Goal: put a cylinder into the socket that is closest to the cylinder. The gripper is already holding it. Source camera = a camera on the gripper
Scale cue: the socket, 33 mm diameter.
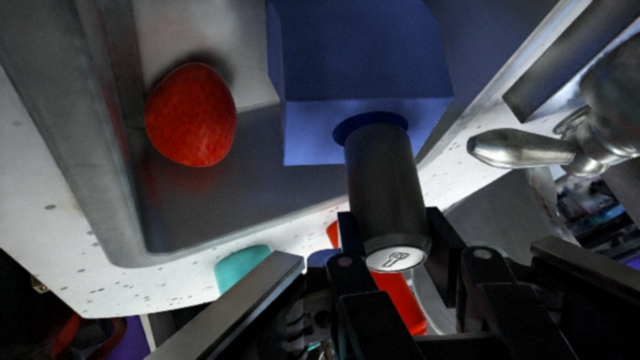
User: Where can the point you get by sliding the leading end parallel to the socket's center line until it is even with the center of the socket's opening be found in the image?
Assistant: (374, 132)
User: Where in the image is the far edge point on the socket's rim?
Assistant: (372, 148)
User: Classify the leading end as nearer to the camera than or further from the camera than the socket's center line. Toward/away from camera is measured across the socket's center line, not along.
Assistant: further
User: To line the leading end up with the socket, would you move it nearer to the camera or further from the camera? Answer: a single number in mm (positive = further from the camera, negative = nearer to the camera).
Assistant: -1.7
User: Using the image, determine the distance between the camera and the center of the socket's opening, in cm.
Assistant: 18.8 cm
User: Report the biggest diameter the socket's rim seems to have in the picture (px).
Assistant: 77 px
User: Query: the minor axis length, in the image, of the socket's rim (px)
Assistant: 36 px
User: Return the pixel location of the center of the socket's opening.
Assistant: (370, 131)
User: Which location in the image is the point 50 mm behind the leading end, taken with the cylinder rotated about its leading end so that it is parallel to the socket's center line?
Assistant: (393, 258)
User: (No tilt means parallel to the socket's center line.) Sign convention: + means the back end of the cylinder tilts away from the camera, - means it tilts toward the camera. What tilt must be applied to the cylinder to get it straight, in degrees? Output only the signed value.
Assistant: +12
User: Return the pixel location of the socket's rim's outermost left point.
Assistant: (332, 137)
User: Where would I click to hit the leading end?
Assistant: (376, 143)
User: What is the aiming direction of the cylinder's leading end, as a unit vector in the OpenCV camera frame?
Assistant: [-0.05, -0.82, 0.57]
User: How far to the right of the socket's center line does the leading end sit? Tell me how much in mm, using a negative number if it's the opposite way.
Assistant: 1.9
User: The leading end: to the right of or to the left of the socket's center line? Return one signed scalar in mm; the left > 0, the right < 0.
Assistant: -1.9
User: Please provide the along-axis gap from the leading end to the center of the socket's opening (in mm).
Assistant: 5.2 mm
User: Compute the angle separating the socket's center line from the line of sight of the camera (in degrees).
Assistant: 62°
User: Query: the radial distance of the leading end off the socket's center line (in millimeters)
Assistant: 2.5 mm
